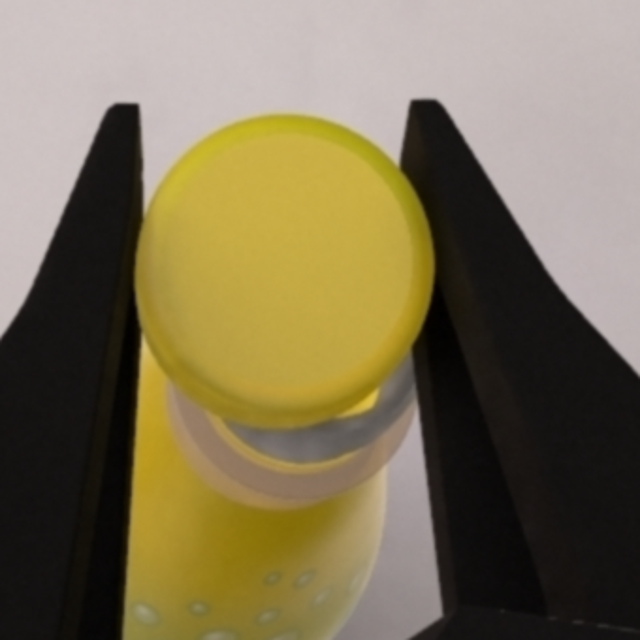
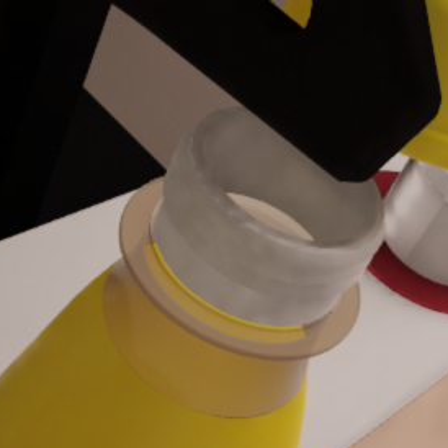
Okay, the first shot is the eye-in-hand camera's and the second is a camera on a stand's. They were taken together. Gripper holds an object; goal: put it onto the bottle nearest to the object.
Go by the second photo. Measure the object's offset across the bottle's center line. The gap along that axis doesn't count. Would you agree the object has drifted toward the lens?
No
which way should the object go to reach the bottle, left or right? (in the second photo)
left
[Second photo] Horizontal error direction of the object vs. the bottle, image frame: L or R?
R
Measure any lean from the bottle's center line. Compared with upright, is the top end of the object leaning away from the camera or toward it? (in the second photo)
away
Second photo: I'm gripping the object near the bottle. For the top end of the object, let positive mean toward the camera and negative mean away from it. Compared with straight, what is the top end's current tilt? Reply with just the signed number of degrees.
-15
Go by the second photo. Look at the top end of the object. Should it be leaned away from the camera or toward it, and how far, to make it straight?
Toward the camera, 15 degrees
